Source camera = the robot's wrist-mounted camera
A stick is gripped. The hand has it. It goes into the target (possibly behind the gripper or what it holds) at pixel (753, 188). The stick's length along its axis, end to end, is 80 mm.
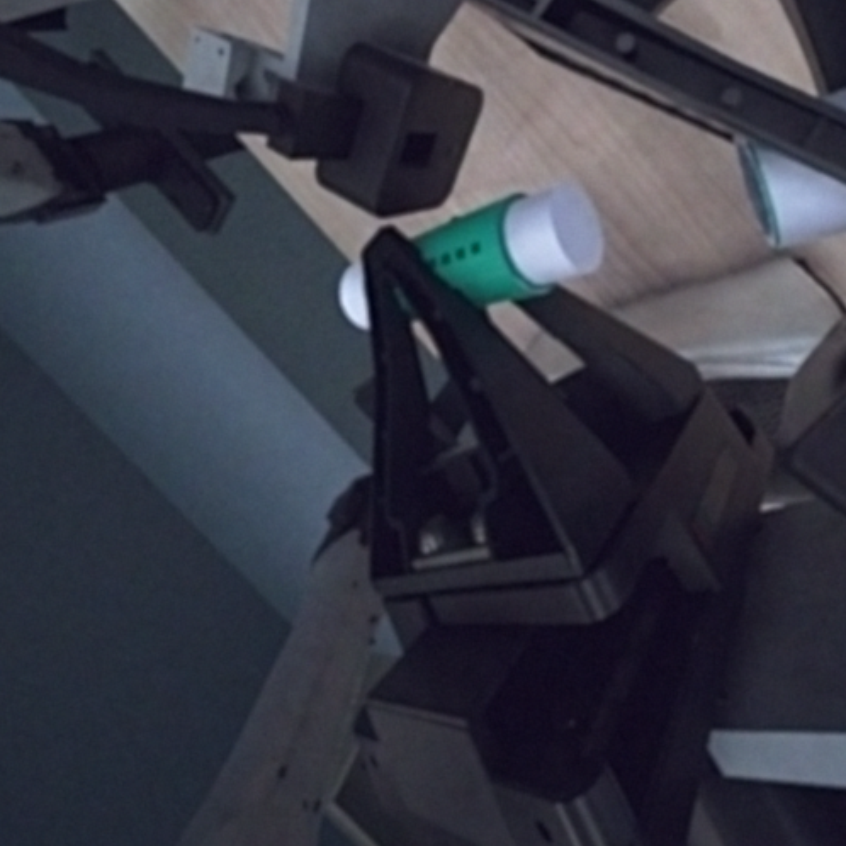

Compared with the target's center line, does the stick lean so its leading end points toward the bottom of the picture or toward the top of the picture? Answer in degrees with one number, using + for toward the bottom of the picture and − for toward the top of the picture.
-1
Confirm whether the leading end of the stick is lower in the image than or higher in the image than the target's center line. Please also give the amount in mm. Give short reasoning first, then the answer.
Leading end at x=578, y=226, target at x=753, y=188
Gap along the axis ≈ 33.2 mm
Pushed straight in, it lands at x=755, y=173
Its miss has a component of 14.2 px toward the top of the picture
Scale that way ≈ 5.33 px/mm
Offset = 14.2 / 5.33 = 2.7 mm
=> 2.7 mm higher
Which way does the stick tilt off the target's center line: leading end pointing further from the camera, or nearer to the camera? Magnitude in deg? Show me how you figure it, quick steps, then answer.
Leading end at x=578, y=226
30 mm back along its center line: x=478, y=259
If it were straight, that would be at x=460, y=261
The difference has a component of 14.6 px further from the camera
At about 1.93 px/mm, that's 14.6 / 1.93 = 7.6 mm
Its tail end leans asin(7.6 / 30) = 15° that way, so its leading end points nearer to the camera
=> 15° nearer
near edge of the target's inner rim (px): x=761, y=187
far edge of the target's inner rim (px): x=747, y=189
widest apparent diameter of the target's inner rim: 109 px
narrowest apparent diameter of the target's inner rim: 14 px
